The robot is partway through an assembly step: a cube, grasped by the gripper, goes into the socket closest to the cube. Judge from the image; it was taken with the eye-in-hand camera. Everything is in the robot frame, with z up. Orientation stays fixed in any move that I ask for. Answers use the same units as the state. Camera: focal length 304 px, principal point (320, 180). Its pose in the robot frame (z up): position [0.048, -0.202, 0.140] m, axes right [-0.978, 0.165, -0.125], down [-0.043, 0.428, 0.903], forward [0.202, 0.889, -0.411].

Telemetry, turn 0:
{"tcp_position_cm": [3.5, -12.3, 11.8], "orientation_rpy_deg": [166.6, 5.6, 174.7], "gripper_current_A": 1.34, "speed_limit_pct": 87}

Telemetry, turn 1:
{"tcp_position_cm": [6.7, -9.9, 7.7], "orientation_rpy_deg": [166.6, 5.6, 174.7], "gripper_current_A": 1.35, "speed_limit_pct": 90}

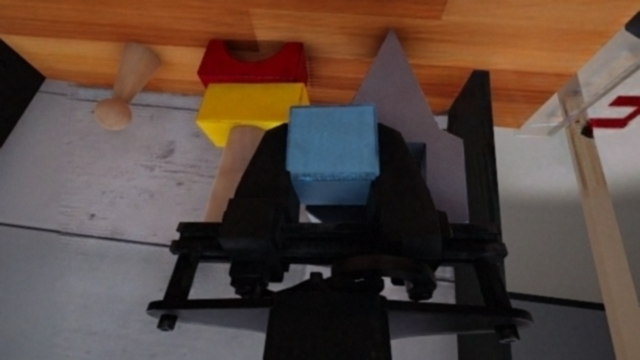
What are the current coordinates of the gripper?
[6.7, -9.9, 7.7]
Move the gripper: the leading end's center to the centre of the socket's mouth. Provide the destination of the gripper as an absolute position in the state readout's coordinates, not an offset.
[4.6, -9.3, 7.4]
